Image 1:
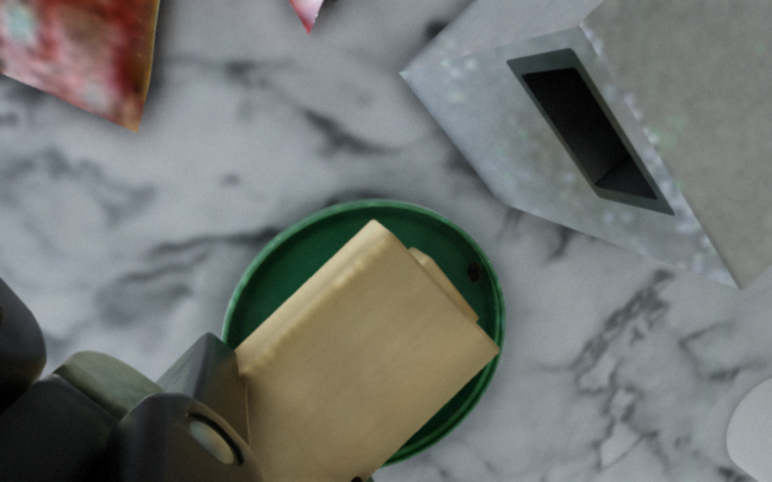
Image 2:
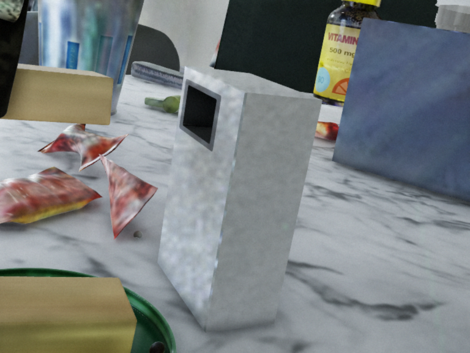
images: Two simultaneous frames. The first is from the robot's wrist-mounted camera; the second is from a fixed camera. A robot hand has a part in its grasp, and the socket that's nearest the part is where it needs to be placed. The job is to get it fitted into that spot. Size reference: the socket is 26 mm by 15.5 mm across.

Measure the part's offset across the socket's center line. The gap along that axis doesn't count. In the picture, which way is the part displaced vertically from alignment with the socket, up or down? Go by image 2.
Up
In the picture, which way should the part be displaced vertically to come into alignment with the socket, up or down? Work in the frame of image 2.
Down
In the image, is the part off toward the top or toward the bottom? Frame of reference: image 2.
Top
